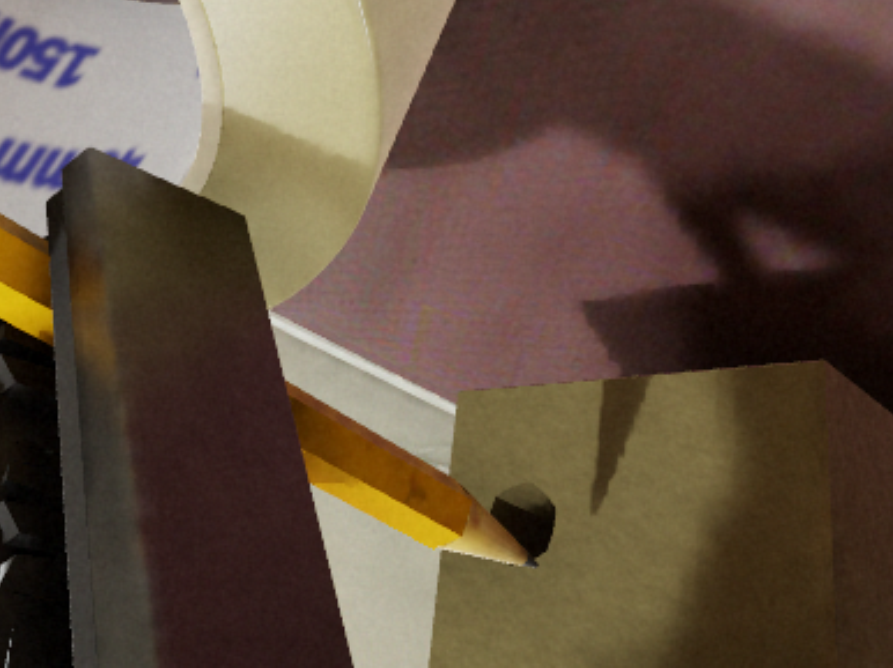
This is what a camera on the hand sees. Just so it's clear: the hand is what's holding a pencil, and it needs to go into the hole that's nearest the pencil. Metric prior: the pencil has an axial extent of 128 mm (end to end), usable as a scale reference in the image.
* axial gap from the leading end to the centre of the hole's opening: 8 mm
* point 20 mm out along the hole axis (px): [425, 478]
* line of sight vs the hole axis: 37°
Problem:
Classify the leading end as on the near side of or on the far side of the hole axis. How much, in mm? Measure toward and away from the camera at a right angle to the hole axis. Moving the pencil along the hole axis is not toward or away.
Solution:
10 mm to the near side
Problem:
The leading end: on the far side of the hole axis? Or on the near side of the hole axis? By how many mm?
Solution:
10 mm to the near side
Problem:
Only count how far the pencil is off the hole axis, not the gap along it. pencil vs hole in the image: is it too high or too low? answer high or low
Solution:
low
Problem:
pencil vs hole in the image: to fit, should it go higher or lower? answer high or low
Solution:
high
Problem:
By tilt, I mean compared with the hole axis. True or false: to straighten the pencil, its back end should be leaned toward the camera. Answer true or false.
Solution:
true
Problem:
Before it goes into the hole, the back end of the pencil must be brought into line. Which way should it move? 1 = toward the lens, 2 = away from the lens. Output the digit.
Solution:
1
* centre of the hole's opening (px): [520, 523]
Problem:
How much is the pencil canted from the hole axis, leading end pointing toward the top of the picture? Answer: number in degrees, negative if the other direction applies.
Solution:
-4
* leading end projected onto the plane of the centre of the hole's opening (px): [572, 581]
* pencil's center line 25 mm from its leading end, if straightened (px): [404, 507]
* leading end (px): [536, 565]
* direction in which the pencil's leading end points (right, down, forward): [0.71, 0.52, 0.48]
